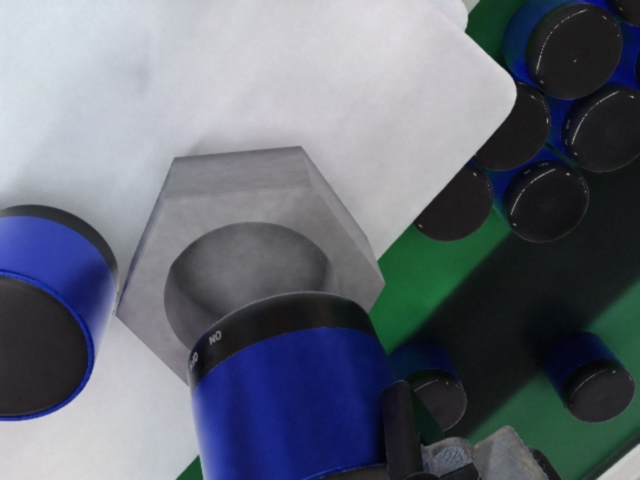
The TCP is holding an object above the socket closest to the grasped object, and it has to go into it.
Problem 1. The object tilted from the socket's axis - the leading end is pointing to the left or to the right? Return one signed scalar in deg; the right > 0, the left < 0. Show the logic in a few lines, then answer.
Leading end at (278, 340)
30 mm back along its center line: (303, 429)
If it were straight, that would be at (284, 404)
The difference has a component of 18.6 px to the right
At about 3.61 px/mm, that's 18.6 / 3.61 = 5.2 mm
Its back end leans asin(5.2 / 30) = 10° that way, so its leading end points to the left
Answer: -10
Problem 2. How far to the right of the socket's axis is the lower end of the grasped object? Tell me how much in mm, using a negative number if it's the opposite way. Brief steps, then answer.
Leading end at (278, 340), socket at (252, 300)
Gap along the axis ≈ 25.5 mm
Pushed straight in, it lands at (274, 297)
Its miss has a component of 22.1 px to the right
Scale that way ≈ 2.91 px/mm
Offset = 22.1 / 2.91 = 7.6 mm
Answer: 7.6
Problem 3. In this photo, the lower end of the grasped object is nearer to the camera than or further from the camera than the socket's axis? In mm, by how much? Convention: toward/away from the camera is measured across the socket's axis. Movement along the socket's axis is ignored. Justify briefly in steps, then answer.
Leading end at (278, 340), socket at (252, 300)
Gap along the axis ≈ 25.5 mm
Pushed straight in, it lands at (274, 297)
Its miss has a component of 1.6 px nearer to the camera
Scale that way ≈ 2.47 px/mm
Offset = 1.6 / 2.47 = 0.6 mm
Answer: 0.6 mm nearer
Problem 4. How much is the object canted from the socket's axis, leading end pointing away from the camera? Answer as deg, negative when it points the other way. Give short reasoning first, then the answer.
Leading end at (278, 340)
30 mm back along its center line: (303, 429)
If it were straight, that would be at (284, 404)
The difference has a component of 33.4 px further from the camera
At about 2.78 px/mm, that's 33.4 / 2.78 = 12.0 mm
Its back end leans asin(12.0 / 30) = 24° that way, so its leading end points nearer to the camera
Answer: -24
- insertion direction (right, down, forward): [-0.11, -0.45, 0.89]
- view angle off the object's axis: 60 degrees
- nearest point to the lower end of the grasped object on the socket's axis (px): (253, 343)
